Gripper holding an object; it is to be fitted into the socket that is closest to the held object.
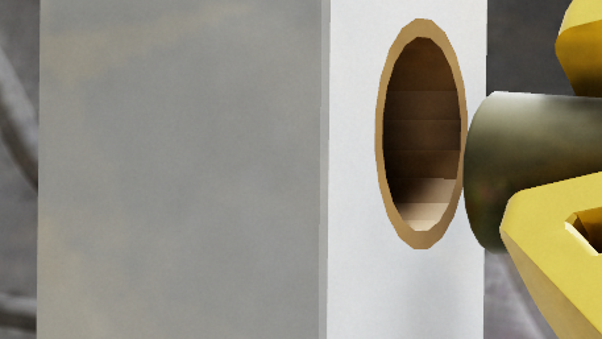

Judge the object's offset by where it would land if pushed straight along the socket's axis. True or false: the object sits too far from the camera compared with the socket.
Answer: True

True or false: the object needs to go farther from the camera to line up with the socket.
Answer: False

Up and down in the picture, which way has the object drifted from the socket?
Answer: Down

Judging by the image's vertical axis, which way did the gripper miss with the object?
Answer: Down
